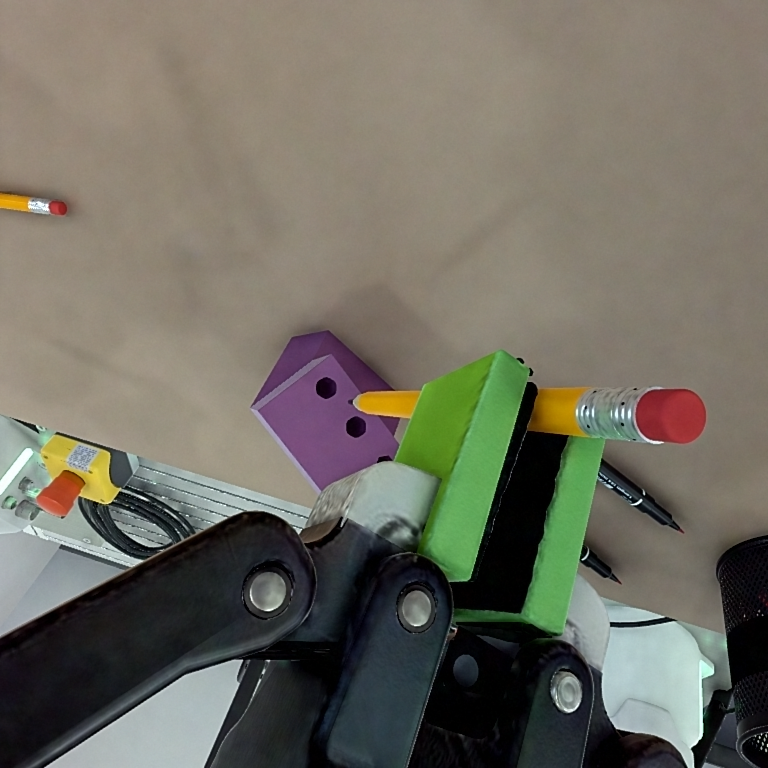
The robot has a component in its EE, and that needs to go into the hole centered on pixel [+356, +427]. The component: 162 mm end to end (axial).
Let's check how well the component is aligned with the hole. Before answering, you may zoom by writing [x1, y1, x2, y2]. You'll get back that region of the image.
[300, 340, 410, 450]
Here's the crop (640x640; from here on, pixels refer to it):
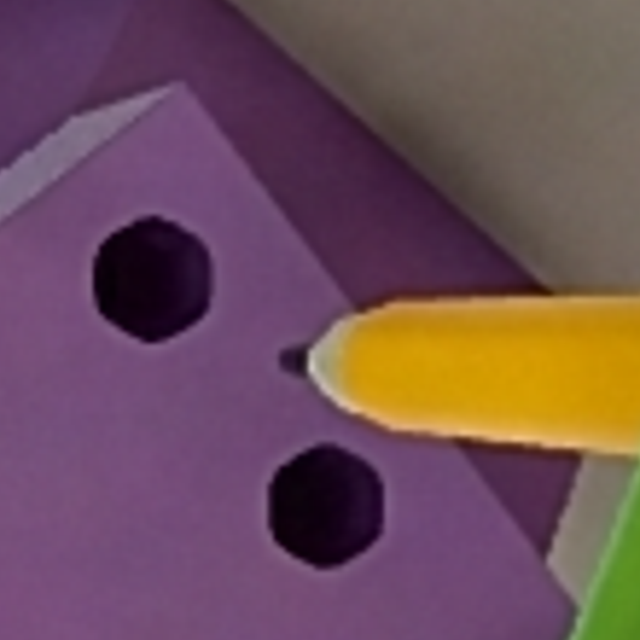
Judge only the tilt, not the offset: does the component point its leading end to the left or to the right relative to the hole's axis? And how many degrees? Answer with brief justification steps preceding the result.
Leading end at [288, 360]
50 mm back along its center line: [528, 371]
If it were straight, that would be at [507, 371]
The difference has a component of 21.1 px to the right
At about 18.63 px/mm, that's 21.1 / 18.63 = 1.1 mm
Its rear end leans asin(1.1 / 50) = 1° that way, so its leading end points to the left
Answer: 1° left
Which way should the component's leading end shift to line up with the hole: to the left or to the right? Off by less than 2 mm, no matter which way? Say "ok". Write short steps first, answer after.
Leading end at [288, 360], hole at [326, 506]
Gap along the axis ≈ 21.3 mm
Pushed straight in, it lands at [220, 357]
Its miss has a component of 106.0 px to the left
Scale that way ≈ 13.69 px/mm
Offset = 106.0 / 13.69 = 7.7 mm
Answer: right
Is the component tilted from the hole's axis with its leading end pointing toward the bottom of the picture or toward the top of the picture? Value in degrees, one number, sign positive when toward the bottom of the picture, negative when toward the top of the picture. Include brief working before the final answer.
Leading end at [288, 360]
50 mm back along its center line: [528, 371]
If it were straight, that would be at [507, 371]
The difference has a component of 0.0 px toward the top of the picture
At about 19.47 px/mm, that's 0.0 / 19.47 = 0.0 mm
Its rear end leans asin(0.0 / 50) = 0° that way
Answer: 0
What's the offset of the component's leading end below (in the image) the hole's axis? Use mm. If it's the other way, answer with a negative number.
-10.7
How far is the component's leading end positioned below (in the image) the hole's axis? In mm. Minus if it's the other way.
-10.7
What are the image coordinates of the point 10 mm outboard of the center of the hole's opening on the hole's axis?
[360, 513]
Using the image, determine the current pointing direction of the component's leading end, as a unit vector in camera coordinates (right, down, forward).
[-0.30, 0.02, 0.95]
